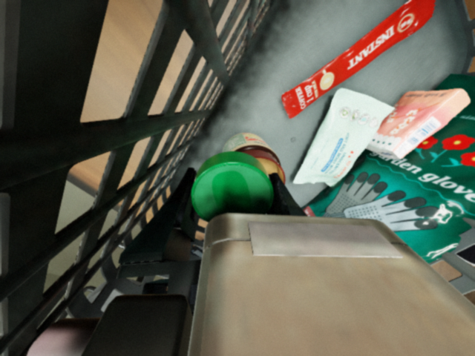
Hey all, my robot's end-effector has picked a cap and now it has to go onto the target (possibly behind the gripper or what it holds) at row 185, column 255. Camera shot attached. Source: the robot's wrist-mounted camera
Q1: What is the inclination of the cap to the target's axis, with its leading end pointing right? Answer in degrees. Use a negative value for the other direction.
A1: 2.1
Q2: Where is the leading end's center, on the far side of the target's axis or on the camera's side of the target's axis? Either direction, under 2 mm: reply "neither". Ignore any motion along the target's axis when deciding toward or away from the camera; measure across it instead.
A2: Camera's side
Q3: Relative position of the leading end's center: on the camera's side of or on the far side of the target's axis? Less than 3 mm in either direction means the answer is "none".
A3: Camera's side
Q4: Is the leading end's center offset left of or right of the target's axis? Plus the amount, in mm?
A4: Left, 21 mm
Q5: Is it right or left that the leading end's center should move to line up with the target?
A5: Right
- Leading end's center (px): (232, 186)
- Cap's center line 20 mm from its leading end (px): (232, 199)
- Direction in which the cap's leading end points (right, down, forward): [-0.05, -0.50, 0.86]
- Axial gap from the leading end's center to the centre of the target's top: 3 mm
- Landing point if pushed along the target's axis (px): (232, 184)
